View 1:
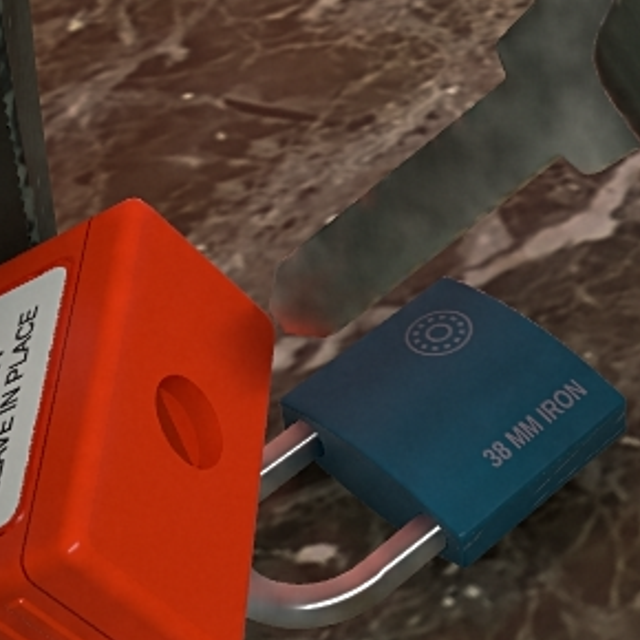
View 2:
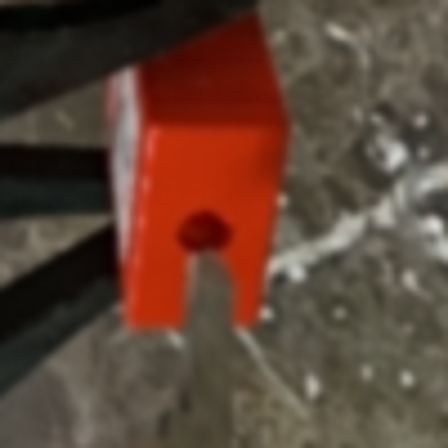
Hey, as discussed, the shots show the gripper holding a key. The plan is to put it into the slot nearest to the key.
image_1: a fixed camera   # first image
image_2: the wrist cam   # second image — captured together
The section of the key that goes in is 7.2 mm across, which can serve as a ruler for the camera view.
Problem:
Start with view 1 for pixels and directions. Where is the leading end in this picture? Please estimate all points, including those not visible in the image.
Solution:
(282, 318)
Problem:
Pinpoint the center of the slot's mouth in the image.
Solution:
(189, 421)
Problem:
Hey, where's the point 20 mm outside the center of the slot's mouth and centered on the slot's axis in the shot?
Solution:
(390, 326)
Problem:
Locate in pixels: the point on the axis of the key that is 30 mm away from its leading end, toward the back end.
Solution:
(548, 105)
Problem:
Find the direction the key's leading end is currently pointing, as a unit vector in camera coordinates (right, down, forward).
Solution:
[-0.75, 0.56, 0.35]
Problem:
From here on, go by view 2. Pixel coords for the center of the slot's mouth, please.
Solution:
(206, 232)
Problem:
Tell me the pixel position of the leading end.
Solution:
(212, 257)
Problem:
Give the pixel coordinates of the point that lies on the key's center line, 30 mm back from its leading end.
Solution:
(203, 445)
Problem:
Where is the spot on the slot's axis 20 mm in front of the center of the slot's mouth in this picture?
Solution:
(227, 351)
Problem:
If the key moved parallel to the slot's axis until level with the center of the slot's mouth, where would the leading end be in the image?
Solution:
(202, 203)
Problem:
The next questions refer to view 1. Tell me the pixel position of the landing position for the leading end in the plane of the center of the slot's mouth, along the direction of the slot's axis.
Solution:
(187, 364)
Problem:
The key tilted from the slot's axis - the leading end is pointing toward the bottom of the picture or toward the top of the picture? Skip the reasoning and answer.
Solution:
Down
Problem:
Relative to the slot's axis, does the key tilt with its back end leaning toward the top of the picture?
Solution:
Yes
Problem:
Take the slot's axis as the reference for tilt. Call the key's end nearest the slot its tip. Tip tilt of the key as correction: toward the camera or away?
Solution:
As correction, the tip should be tilted 3° toward the camera.
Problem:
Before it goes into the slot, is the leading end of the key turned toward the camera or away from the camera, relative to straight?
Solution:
away
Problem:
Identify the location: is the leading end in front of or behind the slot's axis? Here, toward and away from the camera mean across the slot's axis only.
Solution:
Behind
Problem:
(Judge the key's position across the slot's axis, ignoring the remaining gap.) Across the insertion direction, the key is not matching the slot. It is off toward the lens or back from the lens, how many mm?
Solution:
Back from the lens, 3.6 mm.
